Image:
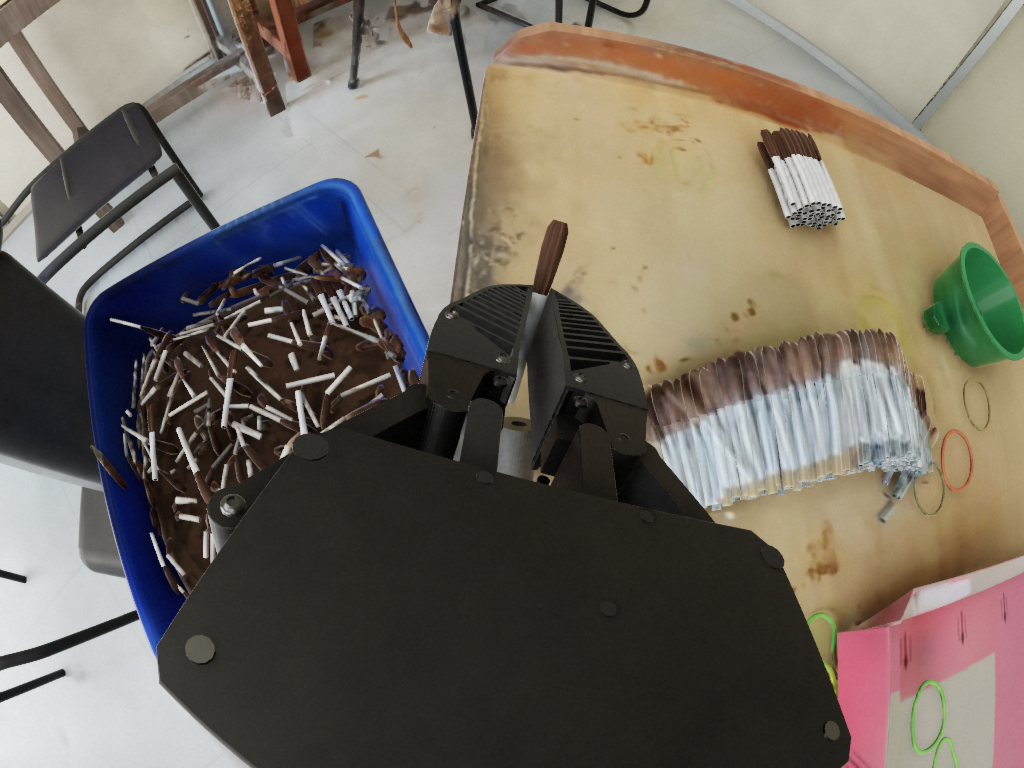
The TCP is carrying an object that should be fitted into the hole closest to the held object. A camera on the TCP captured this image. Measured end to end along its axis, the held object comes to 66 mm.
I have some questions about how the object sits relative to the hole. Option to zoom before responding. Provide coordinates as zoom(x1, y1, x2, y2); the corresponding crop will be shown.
zoom(420, 290, 590, 460)
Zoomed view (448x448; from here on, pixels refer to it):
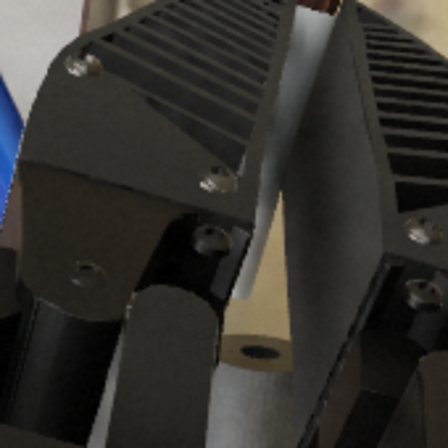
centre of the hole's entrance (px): [260, 352]
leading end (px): [233, 293]
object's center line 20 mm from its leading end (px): [273, 154]
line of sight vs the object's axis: 73.8°
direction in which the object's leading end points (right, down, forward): [-0.26, 0.93, 0.24]
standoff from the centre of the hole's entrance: 9 mm
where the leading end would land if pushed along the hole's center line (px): [226, 356]
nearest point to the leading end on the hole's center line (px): [268, 291]
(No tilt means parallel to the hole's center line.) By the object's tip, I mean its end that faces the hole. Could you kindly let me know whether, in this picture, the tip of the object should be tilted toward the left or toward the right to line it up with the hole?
The tip should be tilted toward the right.
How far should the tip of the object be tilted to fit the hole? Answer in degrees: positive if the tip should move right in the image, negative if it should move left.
+8.8°
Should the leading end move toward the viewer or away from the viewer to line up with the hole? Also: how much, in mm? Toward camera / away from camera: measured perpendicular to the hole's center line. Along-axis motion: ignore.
away, 4 mm
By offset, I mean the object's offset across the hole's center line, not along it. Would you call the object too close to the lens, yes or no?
Yes
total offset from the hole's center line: 6 mm
